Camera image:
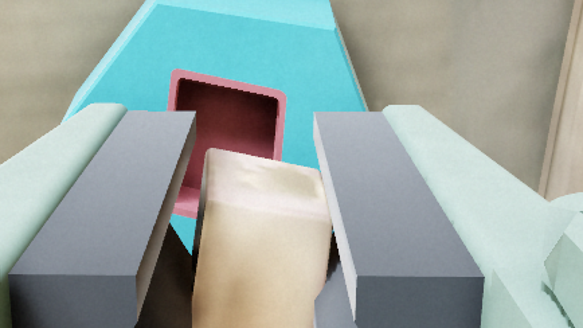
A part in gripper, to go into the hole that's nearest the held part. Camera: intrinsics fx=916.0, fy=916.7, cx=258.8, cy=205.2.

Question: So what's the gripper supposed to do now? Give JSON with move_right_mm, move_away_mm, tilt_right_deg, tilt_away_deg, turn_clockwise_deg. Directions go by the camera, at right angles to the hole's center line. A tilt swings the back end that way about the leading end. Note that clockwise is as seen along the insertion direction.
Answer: {"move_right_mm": -4.8, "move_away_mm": 3.4, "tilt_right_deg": 0, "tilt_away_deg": 1, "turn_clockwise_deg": 0}
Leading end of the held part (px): [258, 234]
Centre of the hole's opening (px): [225, 156]
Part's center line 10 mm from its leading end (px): [258, 279]
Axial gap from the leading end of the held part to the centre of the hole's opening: 29.3 mm
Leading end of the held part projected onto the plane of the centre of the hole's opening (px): [259, 136]
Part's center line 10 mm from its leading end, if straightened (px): [258, 280]
